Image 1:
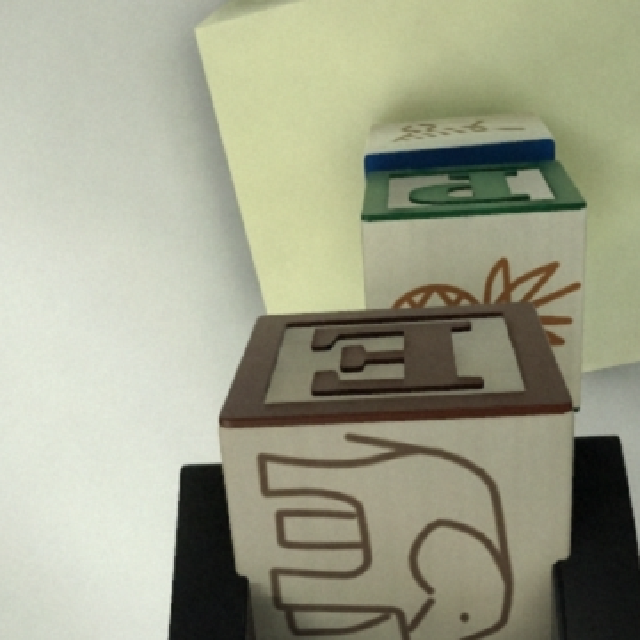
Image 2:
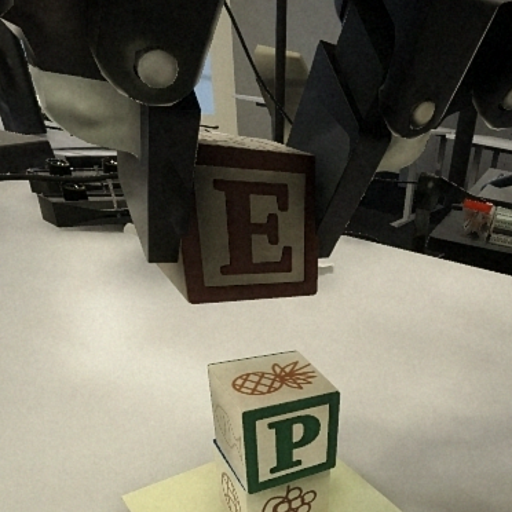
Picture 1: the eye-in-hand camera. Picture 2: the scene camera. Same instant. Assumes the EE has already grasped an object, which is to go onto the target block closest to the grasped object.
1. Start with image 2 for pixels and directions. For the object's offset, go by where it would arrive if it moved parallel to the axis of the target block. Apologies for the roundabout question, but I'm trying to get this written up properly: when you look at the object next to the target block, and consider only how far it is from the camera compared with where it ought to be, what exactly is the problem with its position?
It's too close to the camera
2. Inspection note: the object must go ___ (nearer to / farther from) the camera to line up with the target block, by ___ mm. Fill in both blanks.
Farther from, 6 mm
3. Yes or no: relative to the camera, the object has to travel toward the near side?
No
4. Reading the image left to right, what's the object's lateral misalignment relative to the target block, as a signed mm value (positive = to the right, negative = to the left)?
-8 mm
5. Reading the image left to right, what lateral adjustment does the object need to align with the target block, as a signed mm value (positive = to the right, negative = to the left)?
+8 mm
